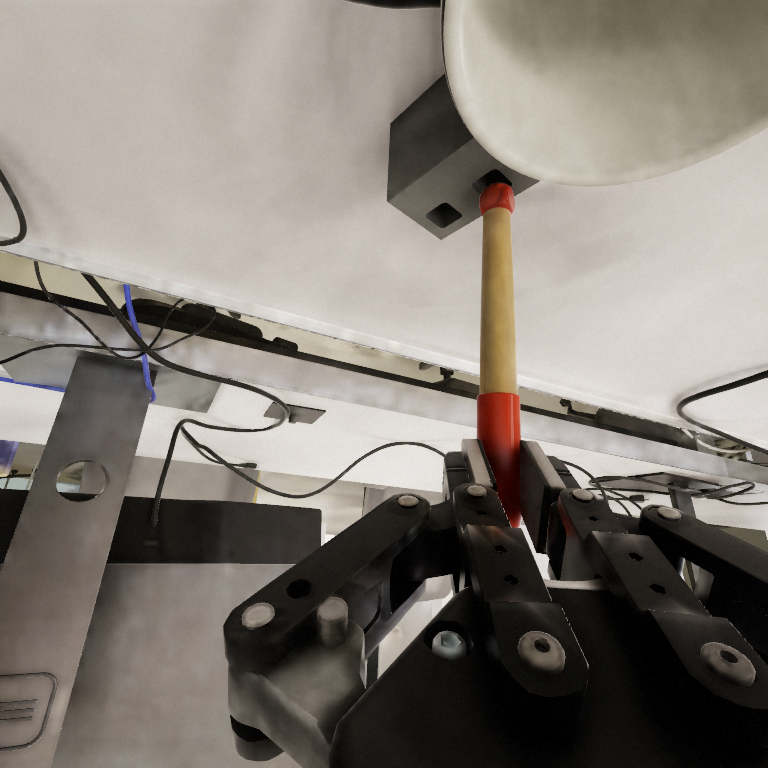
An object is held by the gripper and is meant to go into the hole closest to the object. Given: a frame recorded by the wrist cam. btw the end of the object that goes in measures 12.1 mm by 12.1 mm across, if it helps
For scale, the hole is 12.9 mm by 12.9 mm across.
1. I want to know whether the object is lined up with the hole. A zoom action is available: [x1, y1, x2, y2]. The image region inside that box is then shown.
[430, 140, 580, 290]
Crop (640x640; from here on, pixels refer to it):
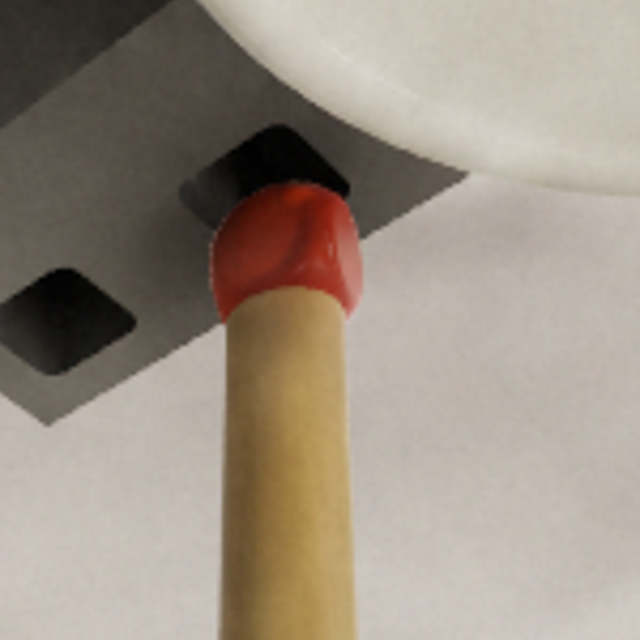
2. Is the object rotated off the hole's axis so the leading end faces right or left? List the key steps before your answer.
Leading end at (286, 208)
30 mm back along its center line: (288, 494)
If it were straight, that would be at (302, 467)
The difference has a component of 15.8 px left
At about 11.3 px/mm, that's 15.8 / 11.3 = 1.4 mm
Its tail end leans asin(1.4 / 30) = 3° that way, so its leading end points right
Answer: right
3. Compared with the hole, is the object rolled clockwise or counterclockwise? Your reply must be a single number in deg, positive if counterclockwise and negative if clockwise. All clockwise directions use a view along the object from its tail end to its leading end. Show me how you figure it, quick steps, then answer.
Across its leading end, its midline runs from (229, 227) to (345, 190)
Matched to the hole, that would run from (236, 234) to (338, 182)
So it's rolled about 14° clockwise
Answer: -14
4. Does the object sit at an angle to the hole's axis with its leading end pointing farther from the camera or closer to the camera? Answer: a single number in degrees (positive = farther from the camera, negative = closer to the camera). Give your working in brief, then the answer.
If it were straight, the object would be seen about 47° from end-on
It's seen about 55° from end-on
Its tail end leans 55 - 47 = 8° farther from the camera, so its leading end points closer to the camera
Answer: -8
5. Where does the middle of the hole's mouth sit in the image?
(263, 192)
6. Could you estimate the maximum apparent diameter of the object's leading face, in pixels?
125
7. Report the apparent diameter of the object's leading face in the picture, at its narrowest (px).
74
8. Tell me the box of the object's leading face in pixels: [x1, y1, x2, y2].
[225, 169, 348, 245]
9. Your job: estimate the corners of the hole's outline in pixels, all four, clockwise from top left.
(169, 192), (281, 117), (358, 192), (247, 260)
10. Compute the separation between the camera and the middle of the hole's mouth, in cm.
21.0 cm
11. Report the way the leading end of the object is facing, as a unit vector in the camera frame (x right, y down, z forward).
[0.05, -0.98, 0.21]
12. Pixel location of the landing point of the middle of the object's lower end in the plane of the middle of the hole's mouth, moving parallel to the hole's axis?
(285, 189)
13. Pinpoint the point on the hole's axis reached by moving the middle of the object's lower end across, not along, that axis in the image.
(264, 211)
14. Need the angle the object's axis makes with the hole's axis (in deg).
9
